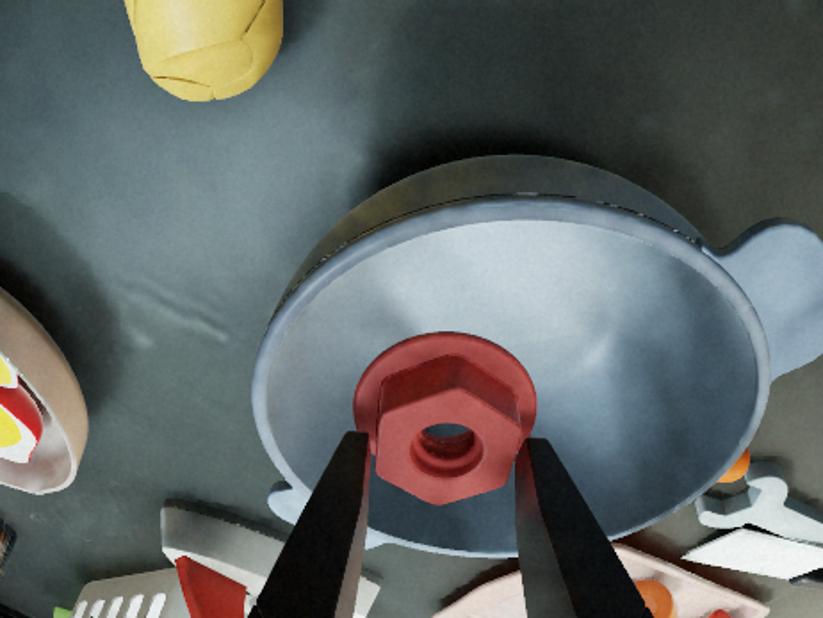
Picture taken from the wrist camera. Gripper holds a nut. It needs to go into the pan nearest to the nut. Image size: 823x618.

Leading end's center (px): [445, 409]
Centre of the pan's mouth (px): [514, 442]
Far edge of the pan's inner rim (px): [508, 554]
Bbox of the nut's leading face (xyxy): [353, 328, 535, 475]
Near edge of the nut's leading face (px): [438, 328]
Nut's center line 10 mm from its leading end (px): [446, 443]
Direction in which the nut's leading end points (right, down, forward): [-0.07, -0.63, 0.77]
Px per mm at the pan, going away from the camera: 2.7
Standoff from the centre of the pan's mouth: 8 mm
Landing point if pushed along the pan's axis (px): [446, 377]
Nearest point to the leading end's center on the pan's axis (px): [516, 472]

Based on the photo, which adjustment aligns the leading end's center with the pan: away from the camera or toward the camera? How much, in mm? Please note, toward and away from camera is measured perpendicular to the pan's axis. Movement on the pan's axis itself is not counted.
Away, 22 mm

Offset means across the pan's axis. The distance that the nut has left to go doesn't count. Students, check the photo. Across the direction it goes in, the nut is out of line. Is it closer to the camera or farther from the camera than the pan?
Closer

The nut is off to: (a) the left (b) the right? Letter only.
a

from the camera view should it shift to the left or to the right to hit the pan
to the right

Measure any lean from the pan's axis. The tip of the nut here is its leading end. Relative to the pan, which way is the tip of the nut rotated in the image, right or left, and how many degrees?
Left, 3.4 degrees

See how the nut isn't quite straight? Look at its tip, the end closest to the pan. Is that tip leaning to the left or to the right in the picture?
Left

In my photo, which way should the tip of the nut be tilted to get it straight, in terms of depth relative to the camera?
Toward the camera
